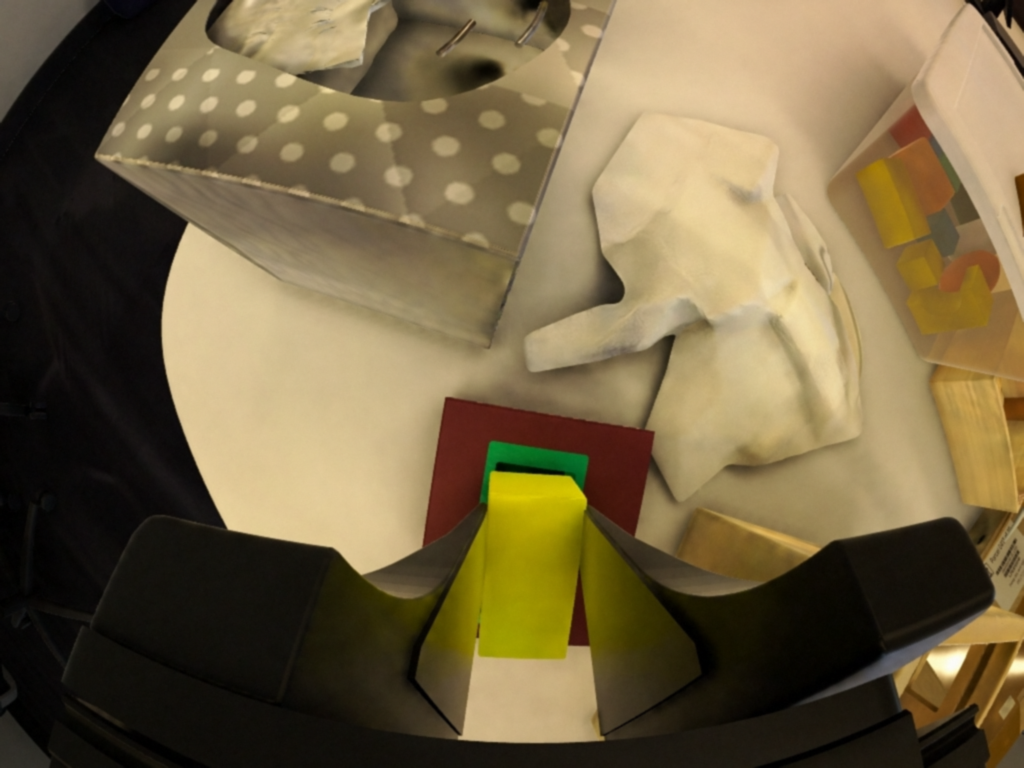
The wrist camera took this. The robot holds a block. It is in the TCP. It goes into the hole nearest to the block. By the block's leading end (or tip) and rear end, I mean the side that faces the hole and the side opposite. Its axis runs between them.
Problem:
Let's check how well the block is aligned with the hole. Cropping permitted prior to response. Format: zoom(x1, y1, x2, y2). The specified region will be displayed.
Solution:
zoom(390, 350, 720, 680)
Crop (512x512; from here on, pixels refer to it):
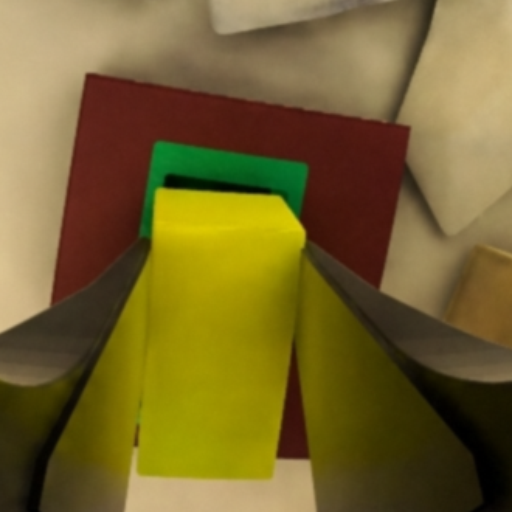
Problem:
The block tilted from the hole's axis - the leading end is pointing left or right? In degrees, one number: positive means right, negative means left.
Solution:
4
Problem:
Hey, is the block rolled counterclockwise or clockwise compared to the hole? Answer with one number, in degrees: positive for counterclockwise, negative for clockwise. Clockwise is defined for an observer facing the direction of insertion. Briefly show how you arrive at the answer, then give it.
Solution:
Across its leading end, its midline runs from (147, 304) to (269, 310)
Matched to the hole, that would run from (148, 299) to (268, 315)
So it's rolled about 5° counterclockwise
Answer: 5
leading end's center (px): (208, 308)
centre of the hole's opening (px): (207, 299)
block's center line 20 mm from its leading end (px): (214, 342)
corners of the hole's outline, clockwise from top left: (165, 172), (289, 191), (245, 410), (127, 398)
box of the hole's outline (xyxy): [127, 172, 289, 410]
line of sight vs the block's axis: 23 degrees
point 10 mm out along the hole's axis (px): (212, 312)
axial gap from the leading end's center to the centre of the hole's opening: 5.3 mm
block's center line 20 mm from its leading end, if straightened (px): (220, 338)
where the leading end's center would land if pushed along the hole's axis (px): (206, 301)
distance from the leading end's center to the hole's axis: 0.5 mm
